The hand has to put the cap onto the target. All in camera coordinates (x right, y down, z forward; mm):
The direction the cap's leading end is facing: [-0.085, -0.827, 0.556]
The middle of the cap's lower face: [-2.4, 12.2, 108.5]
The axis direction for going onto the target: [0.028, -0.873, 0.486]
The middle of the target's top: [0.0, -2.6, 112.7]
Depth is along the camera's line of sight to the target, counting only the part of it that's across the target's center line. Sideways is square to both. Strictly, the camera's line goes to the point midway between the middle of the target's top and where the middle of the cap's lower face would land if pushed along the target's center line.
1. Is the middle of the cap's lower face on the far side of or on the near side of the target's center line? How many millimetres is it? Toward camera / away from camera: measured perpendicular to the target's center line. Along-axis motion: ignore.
far side, 3.5 mm
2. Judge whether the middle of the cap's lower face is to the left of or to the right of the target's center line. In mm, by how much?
left, 1.9 mm
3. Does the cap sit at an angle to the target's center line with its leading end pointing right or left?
left
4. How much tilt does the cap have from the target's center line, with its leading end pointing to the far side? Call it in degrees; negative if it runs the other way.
5
